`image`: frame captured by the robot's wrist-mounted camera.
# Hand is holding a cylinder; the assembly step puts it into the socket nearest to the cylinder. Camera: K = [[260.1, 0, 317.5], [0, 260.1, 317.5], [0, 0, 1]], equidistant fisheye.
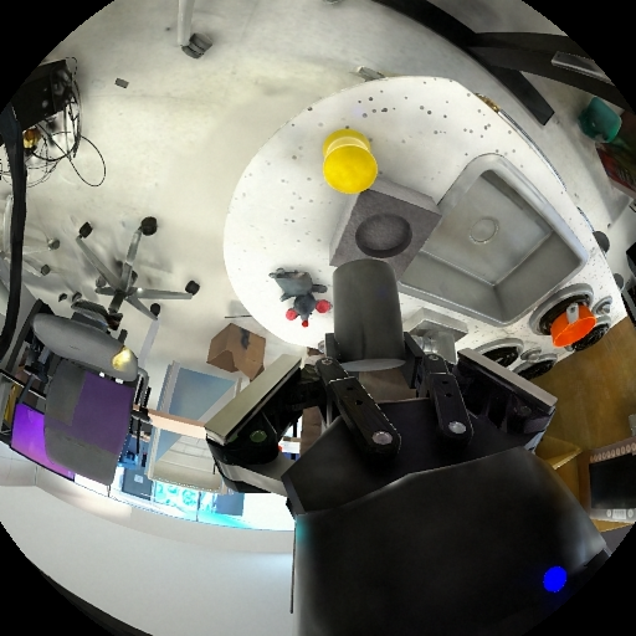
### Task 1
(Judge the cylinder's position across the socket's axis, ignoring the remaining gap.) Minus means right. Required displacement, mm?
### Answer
-19 mm

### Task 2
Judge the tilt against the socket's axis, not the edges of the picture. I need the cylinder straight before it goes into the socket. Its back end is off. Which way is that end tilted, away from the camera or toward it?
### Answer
Away from the camera.
